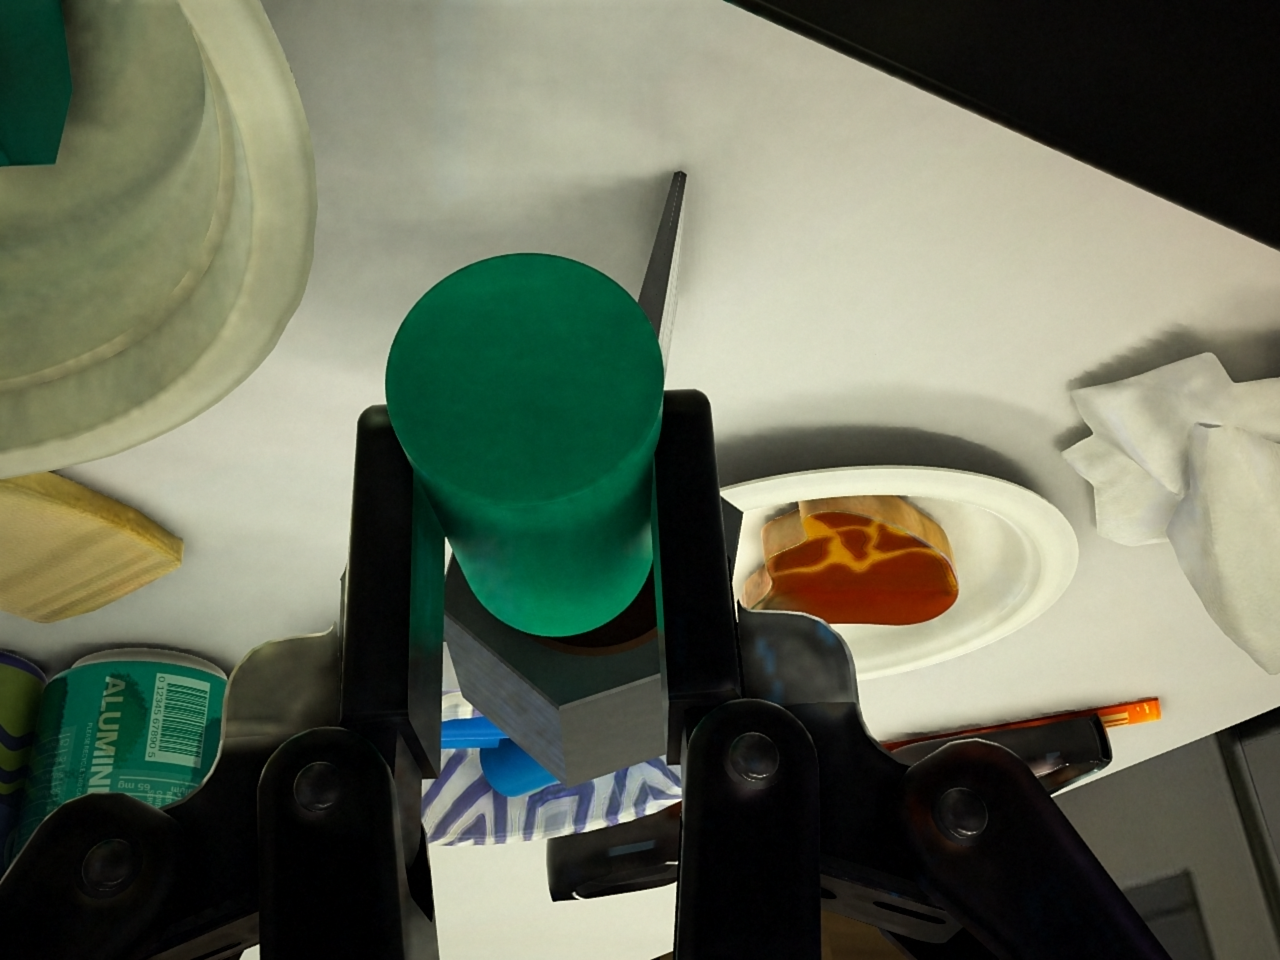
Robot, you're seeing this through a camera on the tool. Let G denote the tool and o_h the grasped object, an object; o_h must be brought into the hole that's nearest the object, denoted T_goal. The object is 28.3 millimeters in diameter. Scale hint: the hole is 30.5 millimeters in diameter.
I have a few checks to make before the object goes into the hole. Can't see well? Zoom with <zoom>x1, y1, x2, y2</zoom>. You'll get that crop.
<zoom>230, 50, 920, 740</zoom>
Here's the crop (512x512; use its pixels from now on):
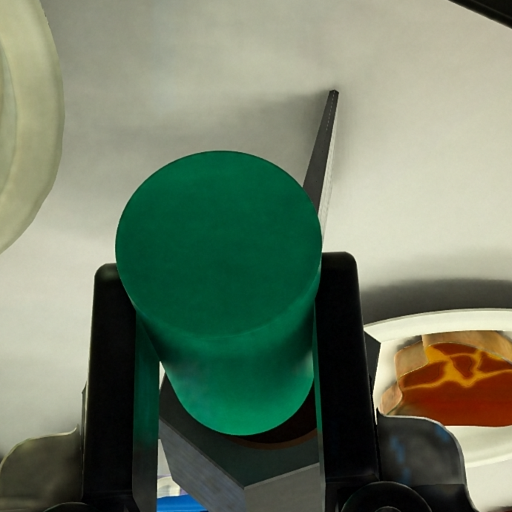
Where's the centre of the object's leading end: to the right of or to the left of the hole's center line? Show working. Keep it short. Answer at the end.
Leading end at (243, 365), hole at (269, 376)
Gap along the axis ≈ 12.3 mm
Pushed straight in, it lands at (245, 392)
Its miss has a component of 25.2 px to the left
Scale that way ≈ 4.78 px/mm
Offset = 25.2 / 4.78 = 5.3 mm
Answer: left
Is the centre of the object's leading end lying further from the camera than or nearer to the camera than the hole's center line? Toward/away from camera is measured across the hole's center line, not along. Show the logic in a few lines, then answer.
Leading end at (243, 365), hole at (269, 376)
Gap along the axis ≈ 12.3 mm
Pushed straight in, it lands at (245, 392)
Its miss has a component of 14.9 px nearer to the camera
Scale that way ≈ 4.29 px/mm
Offset = 14.9 / 4.29 = 3.5 mm
Answer: nearer
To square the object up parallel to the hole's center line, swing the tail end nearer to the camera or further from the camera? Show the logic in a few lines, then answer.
If it were straight, the object would be seen about 28° from end-on
It's seen about 17° from end-on
Its tail end leans 28 - 17 = 11° nearer to the camera, so its leading end points further from the camera
Answer: further
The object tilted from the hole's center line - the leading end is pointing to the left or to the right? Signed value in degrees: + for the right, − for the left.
+1
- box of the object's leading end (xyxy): [171, 298, 314, 435]
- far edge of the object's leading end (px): (239, 298)
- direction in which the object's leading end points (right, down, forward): [-0.01, 0.33, 0.94]
